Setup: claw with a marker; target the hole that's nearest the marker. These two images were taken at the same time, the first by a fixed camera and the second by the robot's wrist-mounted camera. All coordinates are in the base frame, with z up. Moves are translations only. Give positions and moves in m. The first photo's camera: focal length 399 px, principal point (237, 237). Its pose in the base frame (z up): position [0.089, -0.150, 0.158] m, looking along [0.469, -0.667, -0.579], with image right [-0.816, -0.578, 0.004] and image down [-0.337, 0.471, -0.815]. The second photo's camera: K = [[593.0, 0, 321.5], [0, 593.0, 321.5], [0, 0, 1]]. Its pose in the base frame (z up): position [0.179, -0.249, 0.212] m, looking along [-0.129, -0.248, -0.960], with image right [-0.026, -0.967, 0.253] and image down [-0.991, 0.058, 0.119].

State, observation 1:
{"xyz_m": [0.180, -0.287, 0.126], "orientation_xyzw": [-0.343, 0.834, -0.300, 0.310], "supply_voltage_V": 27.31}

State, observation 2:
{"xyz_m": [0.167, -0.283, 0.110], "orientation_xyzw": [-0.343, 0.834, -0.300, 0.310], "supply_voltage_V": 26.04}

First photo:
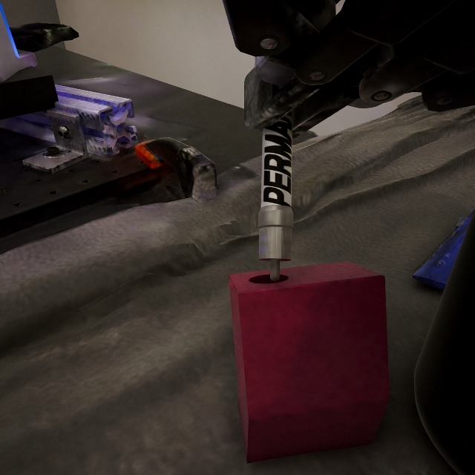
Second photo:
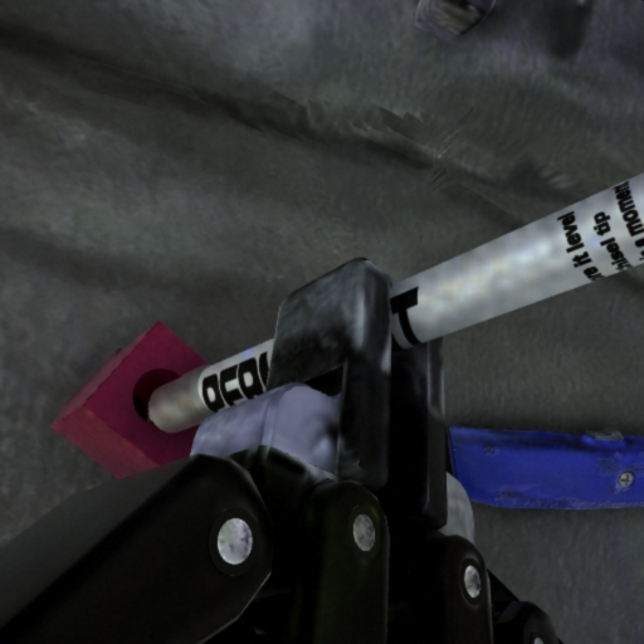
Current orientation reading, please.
[-0.343, 0.834, -0.300, 0.310]
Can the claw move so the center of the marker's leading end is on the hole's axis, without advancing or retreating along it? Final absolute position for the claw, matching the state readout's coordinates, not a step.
[0.171, -0.286, 0.107]
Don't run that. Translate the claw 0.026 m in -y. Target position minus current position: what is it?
[0.000, -0.026, 0.000]
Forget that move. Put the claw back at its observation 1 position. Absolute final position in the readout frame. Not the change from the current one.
[0.180, -0.287, 0.126]
